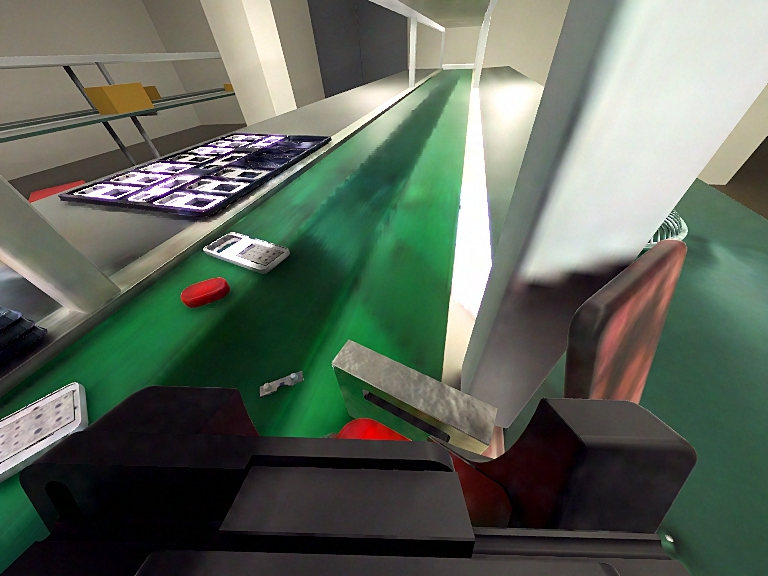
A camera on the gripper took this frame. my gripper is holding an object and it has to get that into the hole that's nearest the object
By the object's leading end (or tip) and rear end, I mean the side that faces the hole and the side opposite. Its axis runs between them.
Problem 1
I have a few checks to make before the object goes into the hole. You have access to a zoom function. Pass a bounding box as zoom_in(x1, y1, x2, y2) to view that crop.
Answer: zoom_in(310, 340, 490, 520)
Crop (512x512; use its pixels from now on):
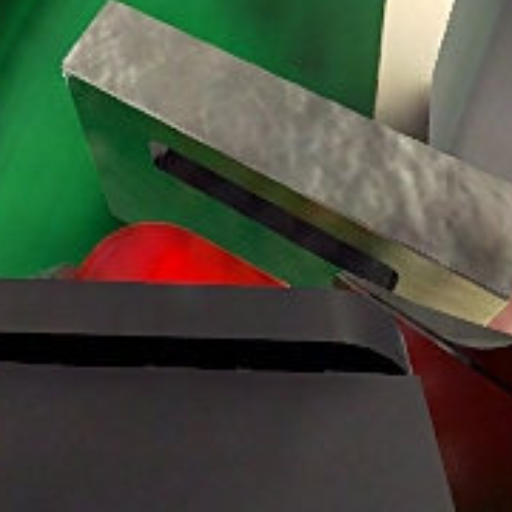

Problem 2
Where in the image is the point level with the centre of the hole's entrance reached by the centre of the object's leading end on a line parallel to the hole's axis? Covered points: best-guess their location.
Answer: (266, 213)

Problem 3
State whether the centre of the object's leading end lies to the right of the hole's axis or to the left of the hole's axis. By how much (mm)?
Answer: right, 0.1 mm

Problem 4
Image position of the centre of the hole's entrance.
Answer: (265, 213)

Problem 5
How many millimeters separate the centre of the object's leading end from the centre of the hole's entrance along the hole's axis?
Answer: 12.5 mm

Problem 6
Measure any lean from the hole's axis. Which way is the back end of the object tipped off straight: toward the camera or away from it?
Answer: The back end is tipped toward the camera.

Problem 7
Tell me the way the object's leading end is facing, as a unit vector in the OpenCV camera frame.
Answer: [0.45, -0.47, 0.76]

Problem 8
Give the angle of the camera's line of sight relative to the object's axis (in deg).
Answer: 64°
